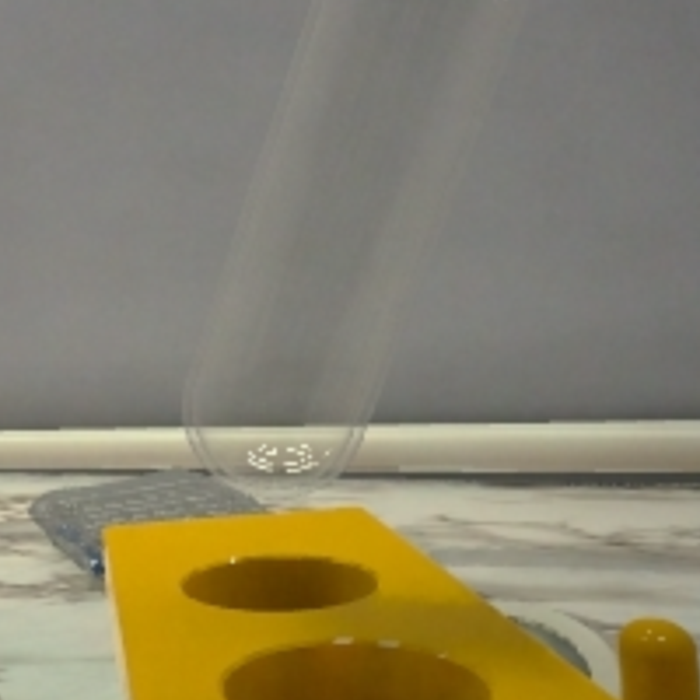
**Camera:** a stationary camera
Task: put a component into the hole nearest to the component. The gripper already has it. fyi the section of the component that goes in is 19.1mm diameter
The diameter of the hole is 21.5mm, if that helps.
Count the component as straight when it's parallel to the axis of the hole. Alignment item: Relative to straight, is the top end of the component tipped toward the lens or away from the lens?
The top end is tipped 12° toward the lens.

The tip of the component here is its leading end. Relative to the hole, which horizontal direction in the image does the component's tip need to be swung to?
Right

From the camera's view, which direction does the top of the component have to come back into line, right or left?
Left

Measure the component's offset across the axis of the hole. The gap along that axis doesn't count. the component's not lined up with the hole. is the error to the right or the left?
to the left

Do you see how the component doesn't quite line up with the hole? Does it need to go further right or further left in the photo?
It needs to go further right.

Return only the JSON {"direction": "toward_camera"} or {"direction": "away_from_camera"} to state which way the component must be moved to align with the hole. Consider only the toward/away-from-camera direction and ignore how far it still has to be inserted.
{"direction": "away_from_camera"}

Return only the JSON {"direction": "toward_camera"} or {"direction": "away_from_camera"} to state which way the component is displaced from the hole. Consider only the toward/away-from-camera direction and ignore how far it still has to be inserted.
{"direction": "toward_camera"}
